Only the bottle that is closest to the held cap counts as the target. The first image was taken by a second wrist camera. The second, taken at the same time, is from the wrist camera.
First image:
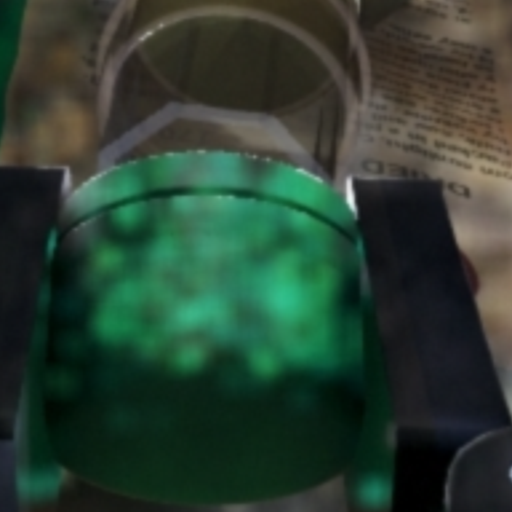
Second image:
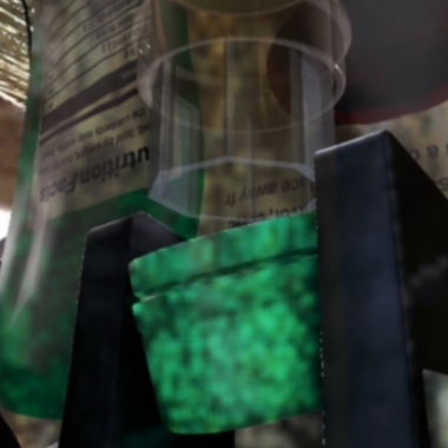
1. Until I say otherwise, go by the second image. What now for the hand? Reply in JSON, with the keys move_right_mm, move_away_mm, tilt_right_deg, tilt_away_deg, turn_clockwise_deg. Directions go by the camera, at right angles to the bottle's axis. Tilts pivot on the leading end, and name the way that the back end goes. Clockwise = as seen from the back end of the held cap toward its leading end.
{"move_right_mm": -0.1, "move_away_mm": 0.1, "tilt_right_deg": -14, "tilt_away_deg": -12, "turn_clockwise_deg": 0}
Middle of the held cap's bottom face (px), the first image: (207, 245)
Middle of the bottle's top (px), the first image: (212, 206)
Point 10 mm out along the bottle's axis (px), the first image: (199, 285)
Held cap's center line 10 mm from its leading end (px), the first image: (205, 354)
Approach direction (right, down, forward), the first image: [0.10, -0.66, 0.75]
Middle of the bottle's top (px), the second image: (240, 193)
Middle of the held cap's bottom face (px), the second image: (242, 237)
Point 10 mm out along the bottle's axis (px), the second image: (241, 282)
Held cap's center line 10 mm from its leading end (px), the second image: (265, 329)
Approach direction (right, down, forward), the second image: [0.01, -0.94, 0.35]
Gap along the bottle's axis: 5.1 mm
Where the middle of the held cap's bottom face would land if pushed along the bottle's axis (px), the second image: (242, 193)
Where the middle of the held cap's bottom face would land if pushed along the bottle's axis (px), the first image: (214, 207)
